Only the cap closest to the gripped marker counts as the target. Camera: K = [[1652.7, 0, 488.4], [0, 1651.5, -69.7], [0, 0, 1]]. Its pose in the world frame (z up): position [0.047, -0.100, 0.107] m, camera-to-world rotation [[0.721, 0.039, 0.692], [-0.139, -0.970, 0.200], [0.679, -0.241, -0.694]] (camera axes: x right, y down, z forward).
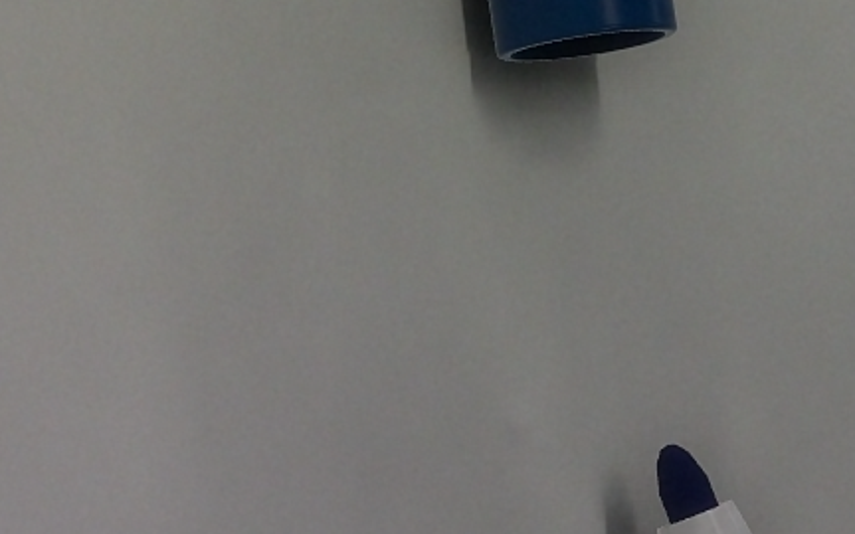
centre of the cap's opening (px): (587, 45)
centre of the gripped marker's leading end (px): (667, 444)
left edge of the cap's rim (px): (510, 57)
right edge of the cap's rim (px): (664, 34)
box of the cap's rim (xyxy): [510, 30, 664, 60]
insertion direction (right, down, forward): [-0.14, -0.97, 0.20]
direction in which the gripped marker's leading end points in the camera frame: [-0.35, -0.88, 0.32]
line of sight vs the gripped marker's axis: 90 degrees
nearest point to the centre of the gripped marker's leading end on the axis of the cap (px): (648, 448)
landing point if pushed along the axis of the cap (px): (605, 44)

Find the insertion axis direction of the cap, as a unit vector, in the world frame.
[0.00, 1.00, 0.00]

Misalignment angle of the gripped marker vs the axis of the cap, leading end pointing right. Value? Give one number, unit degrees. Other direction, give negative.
-13

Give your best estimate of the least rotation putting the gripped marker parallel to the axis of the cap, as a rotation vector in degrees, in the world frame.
[14, 0, -4]

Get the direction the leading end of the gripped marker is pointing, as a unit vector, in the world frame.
[-0.07, 0.97, -0.24]

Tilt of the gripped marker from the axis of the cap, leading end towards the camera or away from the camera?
away

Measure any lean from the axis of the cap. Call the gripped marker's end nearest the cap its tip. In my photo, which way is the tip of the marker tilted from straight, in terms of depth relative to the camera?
Away from the camera

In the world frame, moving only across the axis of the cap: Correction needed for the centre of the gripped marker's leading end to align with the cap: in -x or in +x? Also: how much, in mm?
1.8 mm -x

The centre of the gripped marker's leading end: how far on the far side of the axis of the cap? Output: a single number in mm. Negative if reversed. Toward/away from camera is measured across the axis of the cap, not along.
+0.9
